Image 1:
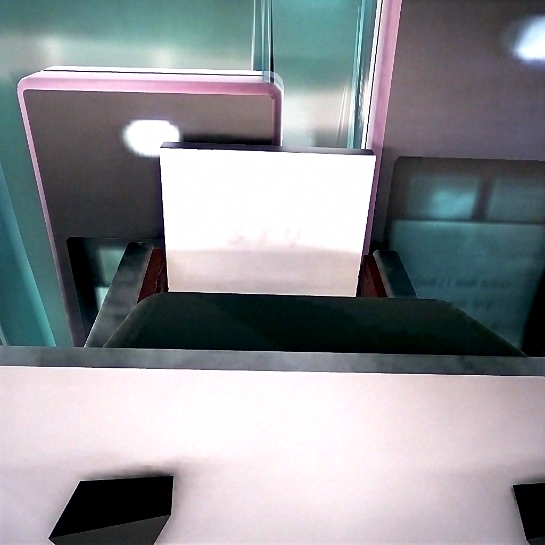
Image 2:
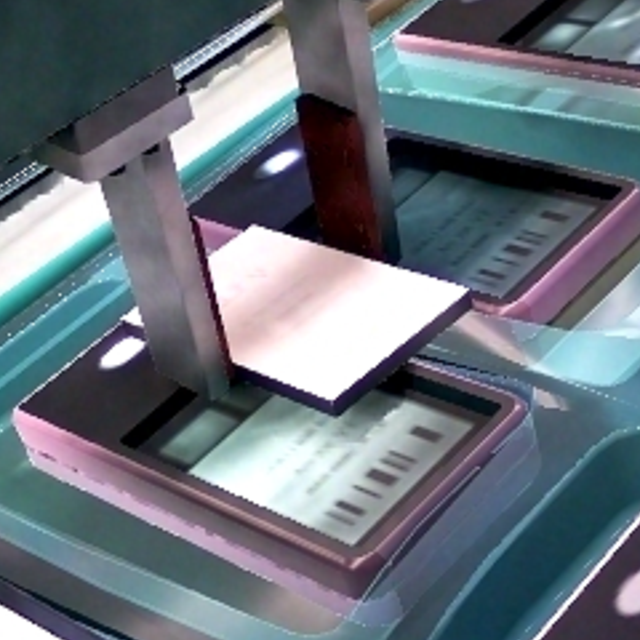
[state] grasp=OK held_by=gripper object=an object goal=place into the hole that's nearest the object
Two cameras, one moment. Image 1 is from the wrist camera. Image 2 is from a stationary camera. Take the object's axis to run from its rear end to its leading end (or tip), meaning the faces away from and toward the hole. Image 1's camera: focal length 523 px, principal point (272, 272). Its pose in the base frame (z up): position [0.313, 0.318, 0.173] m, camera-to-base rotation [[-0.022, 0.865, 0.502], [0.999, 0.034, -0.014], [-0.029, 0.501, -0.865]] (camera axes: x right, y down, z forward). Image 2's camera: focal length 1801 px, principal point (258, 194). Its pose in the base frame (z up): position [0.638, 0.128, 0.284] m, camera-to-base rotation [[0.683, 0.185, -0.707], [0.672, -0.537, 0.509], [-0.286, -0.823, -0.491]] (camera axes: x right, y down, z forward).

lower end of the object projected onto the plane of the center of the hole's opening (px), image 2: (297, 330)

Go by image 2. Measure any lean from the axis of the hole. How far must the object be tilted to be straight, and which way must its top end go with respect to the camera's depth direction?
2 degrees, top end toward the camera

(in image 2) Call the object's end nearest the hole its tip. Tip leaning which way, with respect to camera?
Toward the camera.

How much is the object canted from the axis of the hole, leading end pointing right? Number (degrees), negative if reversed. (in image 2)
-2

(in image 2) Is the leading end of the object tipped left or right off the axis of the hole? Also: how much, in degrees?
2° left
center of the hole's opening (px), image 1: (173, 359)

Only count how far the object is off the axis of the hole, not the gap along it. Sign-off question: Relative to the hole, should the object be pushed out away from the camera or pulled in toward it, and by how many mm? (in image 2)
In toward the camera, 32 mm

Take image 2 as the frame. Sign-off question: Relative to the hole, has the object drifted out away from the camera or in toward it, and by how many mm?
Out away from the camera, 32 mm

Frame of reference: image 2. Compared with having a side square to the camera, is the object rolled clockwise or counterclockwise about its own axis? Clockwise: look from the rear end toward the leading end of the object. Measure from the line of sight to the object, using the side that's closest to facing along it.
counterclockwise

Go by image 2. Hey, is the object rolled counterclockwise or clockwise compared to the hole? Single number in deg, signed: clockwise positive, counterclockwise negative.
1
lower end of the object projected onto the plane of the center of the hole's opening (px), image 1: (262, 284)
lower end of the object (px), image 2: (294, 322)
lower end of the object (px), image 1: (262, 289)
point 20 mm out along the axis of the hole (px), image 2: (275, 345)
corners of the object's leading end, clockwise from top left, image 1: (162, 140), (372, 148), (336, 400), (177, 397)
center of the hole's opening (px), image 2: (303, 424)

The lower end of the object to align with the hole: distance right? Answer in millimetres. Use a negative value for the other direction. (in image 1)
-18

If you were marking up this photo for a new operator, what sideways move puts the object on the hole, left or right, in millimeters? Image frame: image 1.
Left, 18 mm
